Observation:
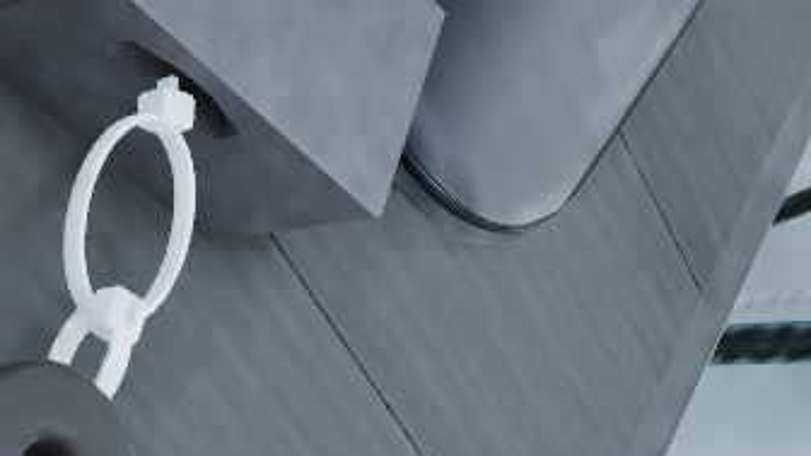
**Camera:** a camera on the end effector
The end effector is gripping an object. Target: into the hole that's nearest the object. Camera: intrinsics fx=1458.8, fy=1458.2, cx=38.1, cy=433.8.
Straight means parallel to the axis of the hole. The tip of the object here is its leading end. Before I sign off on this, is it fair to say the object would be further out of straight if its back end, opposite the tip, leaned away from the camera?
No

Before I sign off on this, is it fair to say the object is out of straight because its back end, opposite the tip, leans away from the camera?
No

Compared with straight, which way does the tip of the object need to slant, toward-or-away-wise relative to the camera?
Toward the camera

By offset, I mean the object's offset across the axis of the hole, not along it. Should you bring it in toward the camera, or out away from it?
Out away from it

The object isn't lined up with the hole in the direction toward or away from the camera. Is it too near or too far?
Too near

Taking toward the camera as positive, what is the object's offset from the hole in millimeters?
2 mm

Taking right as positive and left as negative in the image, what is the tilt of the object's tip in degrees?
-2°

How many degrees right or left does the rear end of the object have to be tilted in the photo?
2° left.

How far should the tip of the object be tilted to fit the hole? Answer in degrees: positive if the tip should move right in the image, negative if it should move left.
+2°
